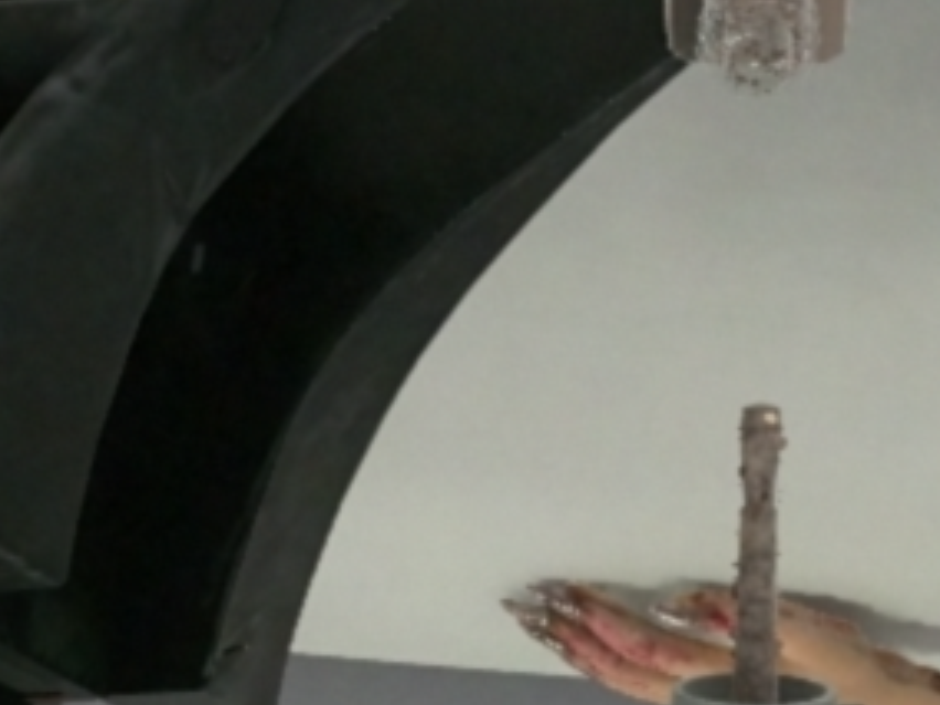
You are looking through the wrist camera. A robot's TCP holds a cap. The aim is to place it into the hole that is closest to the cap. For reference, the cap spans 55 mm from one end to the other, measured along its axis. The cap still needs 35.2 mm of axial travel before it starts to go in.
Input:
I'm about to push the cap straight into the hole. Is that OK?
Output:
Not yet. Swing the cap's tail end 3° to the right and 25° toward the viewer, pivoting on its leading end. Move the cap 1.8 mm toward the viewer. Then guide it straight in.
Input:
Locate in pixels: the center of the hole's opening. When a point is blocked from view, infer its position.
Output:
[758, 68]
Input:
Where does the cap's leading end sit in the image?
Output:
[762, 401]
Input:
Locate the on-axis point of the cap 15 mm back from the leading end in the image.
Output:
[758, 575]
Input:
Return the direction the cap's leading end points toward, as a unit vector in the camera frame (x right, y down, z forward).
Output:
[0.03, -1.00, -0.06]
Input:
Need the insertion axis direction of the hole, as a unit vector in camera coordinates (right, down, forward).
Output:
[-0.02, -0.93, 0.37]
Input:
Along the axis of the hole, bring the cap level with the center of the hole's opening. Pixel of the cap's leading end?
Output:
[757, 79]
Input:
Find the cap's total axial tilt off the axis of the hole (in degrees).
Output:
25
